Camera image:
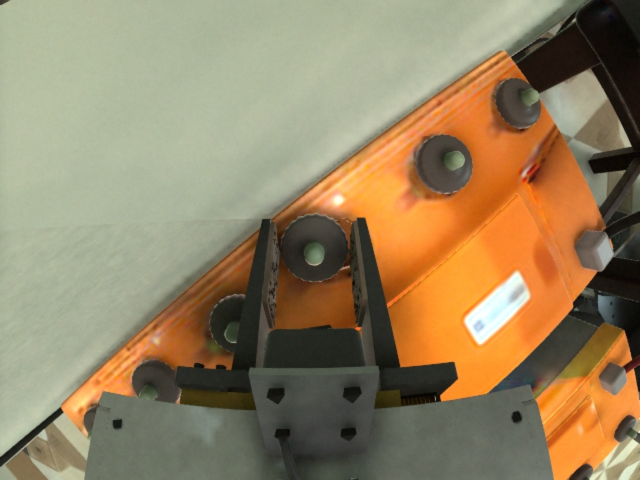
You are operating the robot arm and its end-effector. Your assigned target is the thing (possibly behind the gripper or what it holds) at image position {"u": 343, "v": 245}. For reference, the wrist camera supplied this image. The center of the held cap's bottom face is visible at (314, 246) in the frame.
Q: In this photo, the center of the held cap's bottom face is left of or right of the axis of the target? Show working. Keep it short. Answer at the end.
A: Leading end at (314, 246), target at (343, 245)
Gap along the axis ≈ 3.7 mm
Pushed straight on, it lands at (314, 245)
Its miss has a component of 29.4 px left
Scale that way ≈ 1.83 px/mm
Offset = 29.4 / 1.83 = 16.1 mm
Final answer: Left
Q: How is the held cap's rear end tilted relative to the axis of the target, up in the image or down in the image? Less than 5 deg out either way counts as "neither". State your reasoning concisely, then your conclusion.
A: Leading end at (314, 246)
20 mm back along its center line: (314, 254)
If it were straight, that would be at (315, 249)
The difference has a component of 5.1 px down in the image
At about 2.1 px/mm, that's 5.1 / 2.1 = 2.4 mm
Its rear end leans asin(2.4 / 20) = 7° that way, so its leading end points up in the image
Final answer: Down
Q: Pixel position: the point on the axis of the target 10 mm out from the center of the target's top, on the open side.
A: (345, 247)
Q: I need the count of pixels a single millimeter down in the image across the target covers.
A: 1.8
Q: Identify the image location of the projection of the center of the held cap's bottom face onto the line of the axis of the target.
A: (344, 246)
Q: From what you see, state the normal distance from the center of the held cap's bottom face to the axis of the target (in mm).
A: 16.1
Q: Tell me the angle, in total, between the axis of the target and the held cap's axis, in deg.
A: 7
